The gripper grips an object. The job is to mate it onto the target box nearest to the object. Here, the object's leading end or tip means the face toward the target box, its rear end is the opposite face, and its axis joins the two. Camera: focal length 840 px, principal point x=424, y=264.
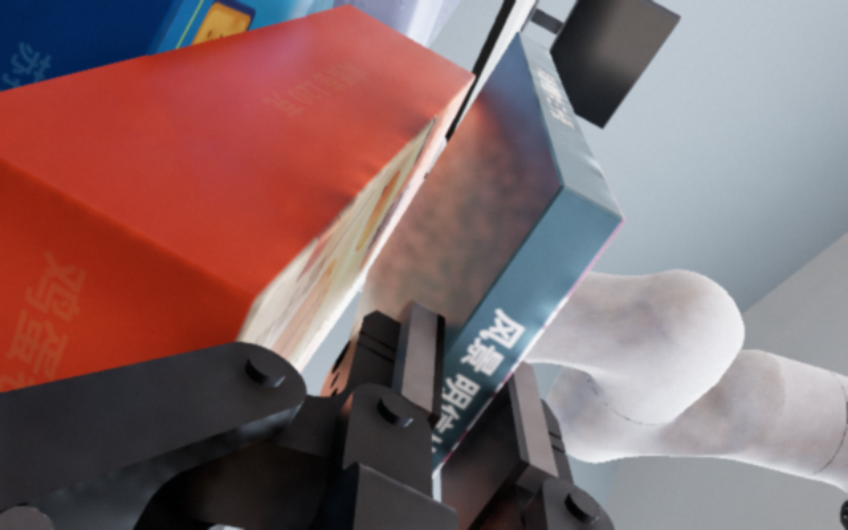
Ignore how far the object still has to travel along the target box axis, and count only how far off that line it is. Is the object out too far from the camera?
No
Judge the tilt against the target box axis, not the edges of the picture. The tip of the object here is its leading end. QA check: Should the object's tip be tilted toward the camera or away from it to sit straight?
The tip should be tilted 10° away from the camera.
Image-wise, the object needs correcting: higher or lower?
Lower
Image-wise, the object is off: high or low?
High
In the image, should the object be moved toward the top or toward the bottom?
Bottom
